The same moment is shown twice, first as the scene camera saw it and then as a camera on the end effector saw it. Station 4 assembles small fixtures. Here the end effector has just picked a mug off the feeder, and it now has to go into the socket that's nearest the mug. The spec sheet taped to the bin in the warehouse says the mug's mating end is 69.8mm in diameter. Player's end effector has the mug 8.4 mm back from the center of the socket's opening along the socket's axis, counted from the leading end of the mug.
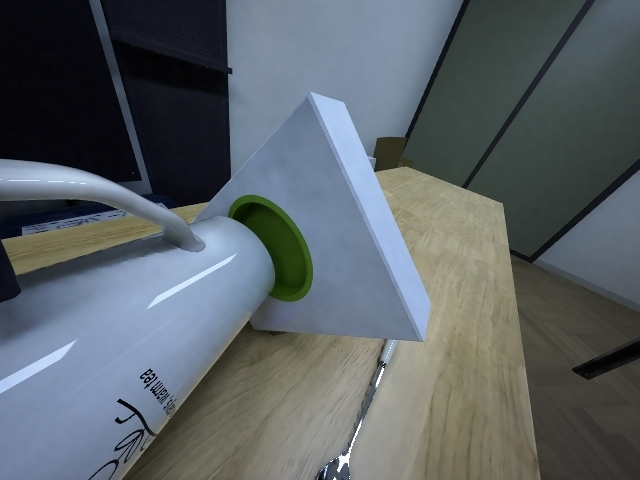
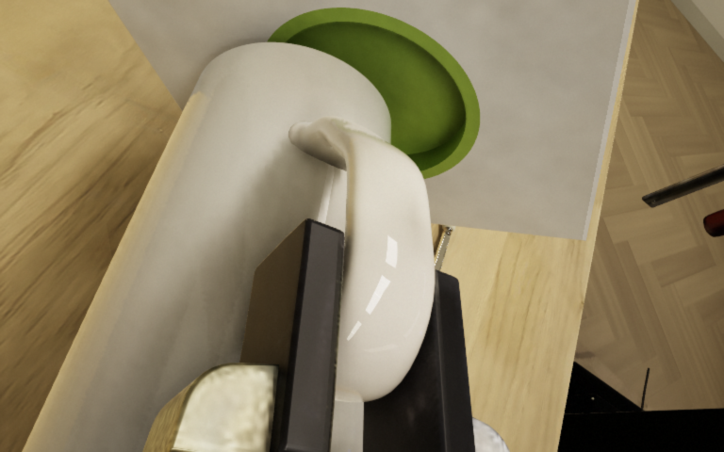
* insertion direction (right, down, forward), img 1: [0.54, -0.39, 0.75]
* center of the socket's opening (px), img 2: (365, 109)
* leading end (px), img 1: (236, 259)
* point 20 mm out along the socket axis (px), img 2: (348, 151)
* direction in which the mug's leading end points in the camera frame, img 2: [0.12, -0.87, 0.48]
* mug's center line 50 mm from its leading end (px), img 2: (266, 238)
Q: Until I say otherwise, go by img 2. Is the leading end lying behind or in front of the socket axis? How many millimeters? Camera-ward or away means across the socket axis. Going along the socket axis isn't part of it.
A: behind, 9 mm
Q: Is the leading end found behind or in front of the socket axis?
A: behind
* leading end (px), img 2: (295, 115)
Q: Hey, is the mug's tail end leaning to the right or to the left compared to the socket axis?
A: right
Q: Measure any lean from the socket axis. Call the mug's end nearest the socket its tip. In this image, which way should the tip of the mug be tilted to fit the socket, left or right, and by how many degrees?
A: Right, 10.0 degrees
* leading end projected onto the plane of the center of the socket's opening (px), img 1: (246, 254)
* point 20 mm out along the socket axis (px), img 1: (240, 267)
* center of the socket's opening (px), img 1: (265, 253)
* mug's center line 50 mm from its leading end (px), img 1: (166, 308)
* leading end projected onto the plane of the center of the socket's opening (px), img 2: (303, 98)
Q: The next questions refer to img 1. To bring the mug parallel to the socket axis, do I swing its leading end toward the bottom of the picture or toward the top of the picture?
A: down
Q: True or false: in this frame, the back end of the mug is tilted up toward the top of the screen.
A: False
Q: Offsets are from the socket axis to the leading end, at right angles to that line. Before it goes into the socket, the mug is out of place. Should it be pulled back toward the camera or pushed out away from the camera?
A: Pulled back
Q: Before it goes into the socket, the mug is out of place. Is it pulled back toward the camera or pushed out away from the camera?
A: Pushed out
